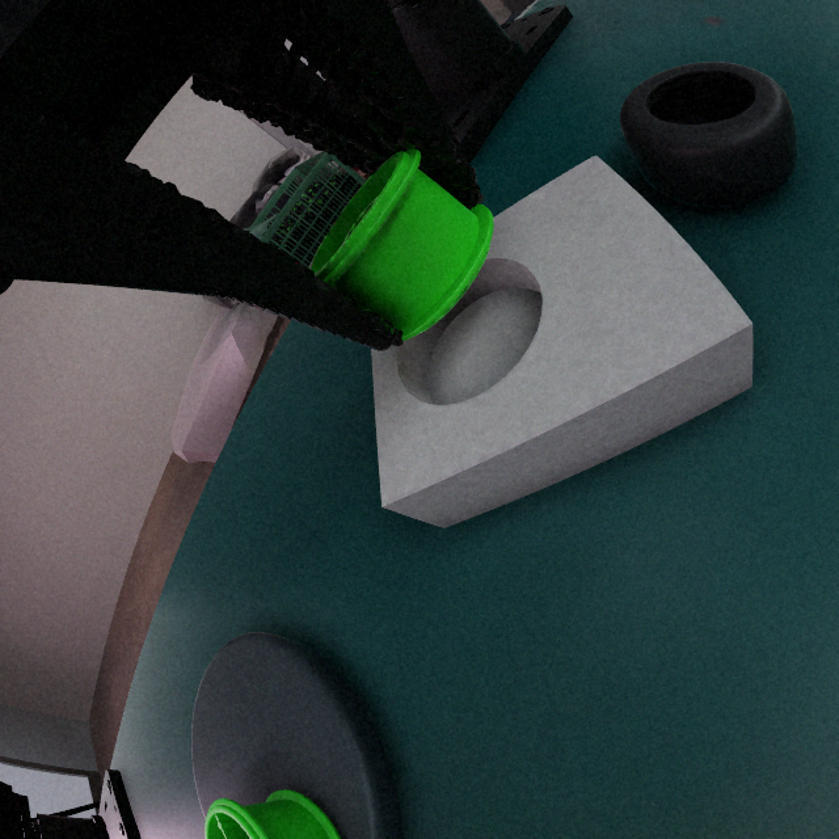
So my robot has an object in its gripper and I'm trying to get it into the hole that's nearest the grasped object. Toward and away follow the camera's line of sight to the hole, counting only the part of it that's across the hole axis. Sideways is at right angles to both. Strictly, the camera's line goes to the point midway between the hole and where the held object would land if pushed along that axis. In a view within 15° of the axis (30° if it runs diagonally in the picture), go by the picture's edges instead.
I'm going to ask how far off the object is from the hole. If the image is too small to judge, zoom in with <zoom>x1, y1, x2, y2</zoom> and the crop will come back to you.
<zoom>250, 170, 590, 510</zoom>
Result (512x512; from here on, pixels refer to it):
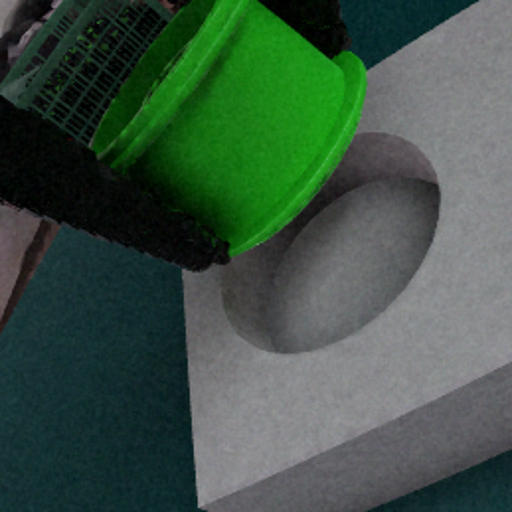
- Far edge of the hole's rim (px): (269, 182)

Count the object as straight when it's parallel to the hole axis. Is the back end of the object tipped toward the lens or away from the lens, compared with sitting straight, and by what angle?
Away from the lens, 10.7°

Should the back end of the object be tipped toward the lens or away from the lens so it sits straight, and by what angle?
Toward the lens, 10.7°
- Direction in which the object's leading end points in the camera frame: [0.76, 0.41, 0.51]
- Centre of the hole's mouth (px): (320, 234)
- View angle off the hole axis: 50.2°

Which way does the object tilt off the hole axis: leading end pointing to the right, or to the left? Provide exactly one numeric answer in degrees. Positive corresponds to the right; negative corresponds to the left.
6.6

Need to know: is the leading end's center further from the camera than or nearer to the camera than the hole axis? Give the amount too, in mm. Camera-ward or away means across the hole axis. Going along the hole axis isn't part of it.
Further, 3 mm

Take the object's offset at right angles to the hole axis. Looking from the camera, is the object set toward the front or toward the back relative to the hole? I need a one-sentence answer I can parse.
It is set toward the back.
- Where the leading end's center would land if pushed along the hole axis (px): (332, 207)
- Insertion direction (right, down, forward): [0.62, 0.38, 0.68]
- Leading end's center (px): (282, 157)
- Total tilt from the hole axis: 12.5°
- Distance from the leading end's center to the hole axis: 5 mm
